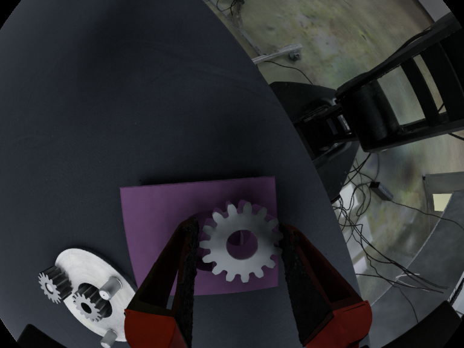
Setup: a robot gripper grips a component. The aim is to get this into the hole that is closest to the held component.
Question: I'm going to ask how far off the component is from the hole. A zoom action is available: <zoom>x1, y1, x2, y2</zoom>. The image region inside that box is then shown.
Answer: <zoom>120, 138, 330, 348</zoom>
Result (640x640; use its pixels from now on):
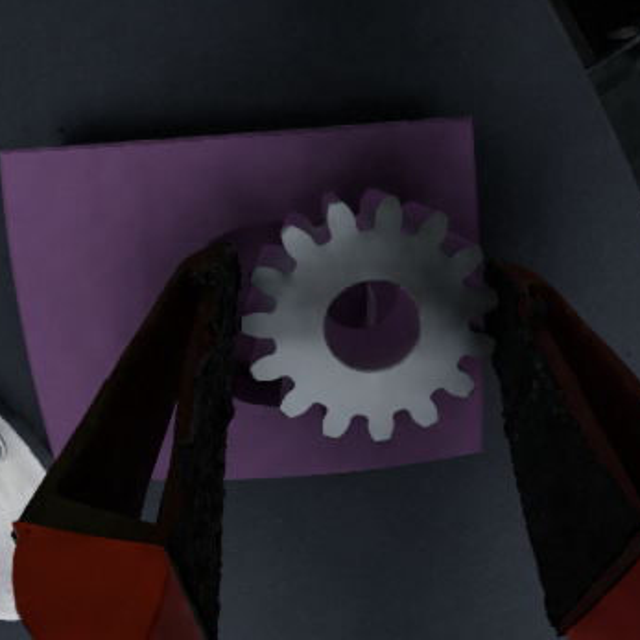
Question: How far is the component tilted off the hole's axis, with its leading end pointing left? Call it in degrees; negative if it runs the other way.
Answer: 0
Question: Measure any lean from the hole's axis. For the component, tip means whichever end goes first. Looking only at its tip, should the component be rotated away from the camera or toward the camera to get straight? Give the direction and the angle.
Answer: Toward the camera, 4°
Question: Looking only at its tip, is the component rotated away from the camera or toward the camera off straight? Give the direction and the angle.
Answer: Away from the camera, 4°
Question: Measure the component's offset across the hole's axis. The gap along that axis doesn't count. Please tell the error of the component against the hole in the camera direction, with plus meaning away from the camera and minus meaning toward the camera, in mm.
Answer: -9.6 mm
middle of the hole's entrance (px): (275, 319)
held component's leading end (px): (358, 292)
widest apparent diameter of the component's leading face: 208 px
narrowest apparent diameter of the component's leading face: 197 px
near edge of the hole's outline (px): (263, 220)
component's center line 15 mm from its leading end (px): (366, 311)
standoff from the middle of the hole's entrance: 16.4 mm
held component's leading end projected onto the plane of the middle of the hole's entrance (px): (350, 272)
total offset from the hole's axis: 20.7 mm
